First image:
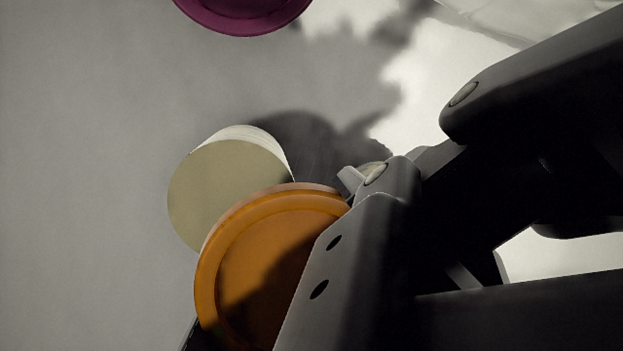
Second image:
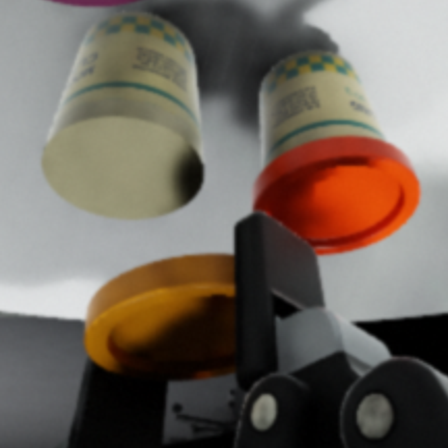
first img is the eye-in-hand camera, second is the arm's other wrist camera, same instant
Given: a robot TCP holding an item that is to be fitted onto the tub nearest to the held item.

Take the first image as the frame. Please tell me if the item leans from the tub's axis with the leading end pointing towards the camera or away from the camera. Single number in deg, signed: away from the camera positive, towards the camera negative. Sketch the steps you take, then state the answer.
If it were straight, the item would be seen about 28° from end-on
It's seen about 27° from end-on
Its tail end leans 28 - 27 = 1° towards the camera, so its leading end points away from the camera
Final answer: 1
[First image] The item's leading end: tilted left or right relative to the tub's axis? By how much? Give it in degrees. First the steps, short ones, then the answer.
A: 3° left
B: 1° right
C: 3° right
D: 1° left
Leading end at (296, 277)
10 mm back along its center line: (301, 296)
If it were straight, that would be at (298, 297)
The difference has a component of 2.7 px right
At about 4.2 px/mm, that's 2.7 / 4.2 = 0.6 mm
Its tail end leans asin(0.6 / 10) = 3° that way, so its leading end points left
Final answer: A
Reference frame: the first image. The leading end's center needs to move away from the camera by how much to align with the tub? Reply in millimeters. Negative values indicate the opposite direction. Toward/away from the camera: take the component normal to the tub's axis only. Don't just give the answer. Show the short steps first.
The first image: leading end at (296, 277), tub at (233, 203)
The second image: leading end at (197, 312), tub at (125, 174)
Let g be the gap along the axis, d the offset away from the first image's camera, and s the offset to the right in the first image
s ≈ 19.6 mm
In the first image it looks 14.5 mm out along the axis: 0.33 g + 0.93 d - 0.18 s = 14.5
In the second image it looks 30.8 mm out along the axis: 0.77 g + 0.63 d - 0.11 s = 30.8
Solving: g = 38.0 mm, d = 5.9 mm
Final answer: -5.9
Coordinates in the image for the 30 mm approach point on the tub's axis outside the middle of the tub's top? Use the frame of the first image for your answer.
(224, 239)
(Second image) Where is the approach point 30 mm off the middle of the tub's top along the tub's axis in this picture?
(113, 271)
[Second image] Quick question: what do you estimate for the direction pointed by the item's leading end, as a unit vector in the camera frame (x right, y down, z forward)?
[-0.14, -0.75, 0.65]
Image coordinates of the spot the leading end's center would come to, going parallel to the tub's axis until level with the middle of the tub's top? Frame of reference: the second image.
(197, 189)
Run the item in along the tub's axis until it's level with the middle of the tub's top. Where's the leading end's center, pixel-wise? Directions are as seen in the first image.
(291, 224)
